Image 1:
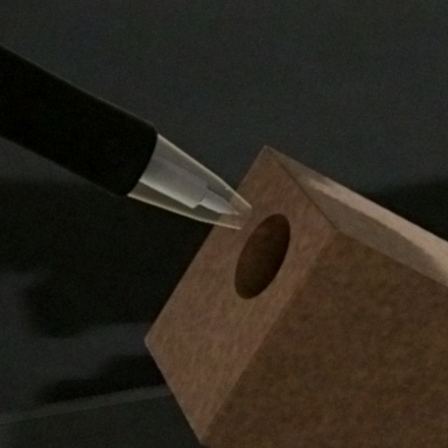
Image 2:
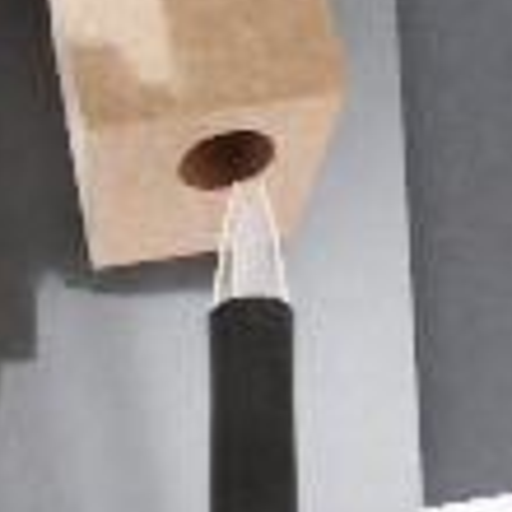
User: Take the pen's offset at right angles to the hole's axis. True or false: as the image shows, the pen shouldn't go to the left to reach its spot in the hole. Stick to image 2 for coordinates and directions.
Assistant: False

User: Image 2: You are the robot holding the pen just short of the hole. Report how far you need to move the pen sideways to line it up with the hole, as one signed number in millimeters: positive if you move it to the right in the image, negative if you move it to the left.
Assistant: -2 mm

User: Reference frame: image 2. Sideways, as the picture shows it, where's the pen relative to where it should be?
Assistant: Too far right

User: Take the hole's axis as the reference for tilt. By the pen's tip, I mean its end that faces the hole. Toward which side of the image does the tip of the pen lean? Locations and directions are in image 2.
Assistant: Right

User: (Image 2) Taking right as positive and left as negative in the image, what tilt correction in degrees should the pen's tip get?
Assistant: -10°

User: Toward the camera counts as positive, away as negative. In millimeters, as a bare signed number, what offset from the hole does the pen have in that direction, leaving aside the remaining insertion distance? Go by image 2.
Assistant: 4
